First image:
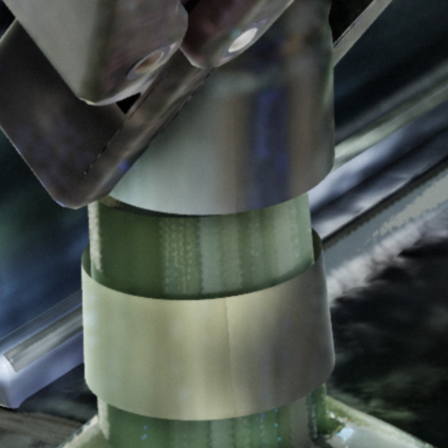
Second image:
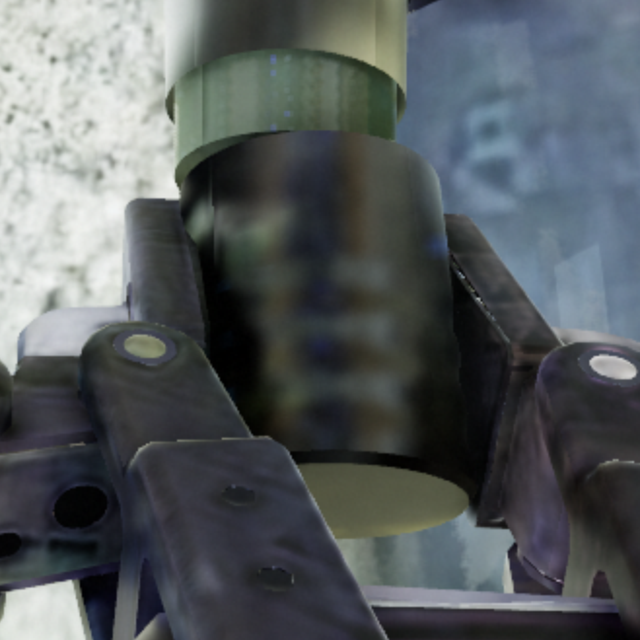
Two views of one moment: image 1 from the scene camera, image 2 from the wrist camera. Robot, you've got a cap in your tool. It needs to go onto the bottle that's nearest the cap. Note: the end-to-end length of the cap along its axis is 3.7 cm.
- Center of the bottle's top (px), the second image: (283, 180)
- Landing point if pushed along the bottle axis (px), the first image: (211, 188)
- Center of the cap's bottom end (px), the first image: (209, 158)
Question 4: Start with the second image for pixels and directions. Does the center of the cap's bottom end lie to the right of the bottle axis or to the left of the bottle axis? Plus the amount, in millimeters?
Right, 2.8 mm
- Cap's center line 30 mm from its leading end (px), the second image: (322, 437)
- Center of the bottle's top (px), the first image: (196, 175)
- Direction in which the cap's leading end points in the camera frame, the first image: [0.06, 0.90, 0.43]
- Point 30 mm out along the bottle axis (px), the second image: (283, 415)
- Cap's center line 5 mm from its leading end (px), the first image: (208, 122)
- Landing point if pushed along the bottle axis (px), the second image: (306, 166)
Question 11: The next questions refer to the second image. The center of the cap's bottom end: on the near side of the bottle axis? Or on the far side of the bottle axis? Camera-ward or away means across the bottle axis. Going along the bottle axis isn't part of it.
Near side
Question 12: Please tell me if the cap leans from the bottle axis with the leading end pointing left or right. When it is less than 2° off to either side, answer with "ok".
Left
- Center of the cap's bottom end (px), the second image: (306, 196)
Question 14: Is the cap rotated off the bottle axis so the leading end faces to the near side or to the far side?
Far side
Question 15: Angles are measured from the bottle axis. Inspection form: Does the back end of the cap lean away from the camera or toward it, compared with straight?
The back end leans 4° toward the camera.
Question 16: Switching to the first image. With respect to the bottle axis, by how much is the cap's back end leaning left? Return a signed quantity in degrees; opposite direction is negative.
-2
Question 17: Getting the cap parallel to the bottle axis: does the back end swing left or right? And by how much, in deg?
Left, 2°
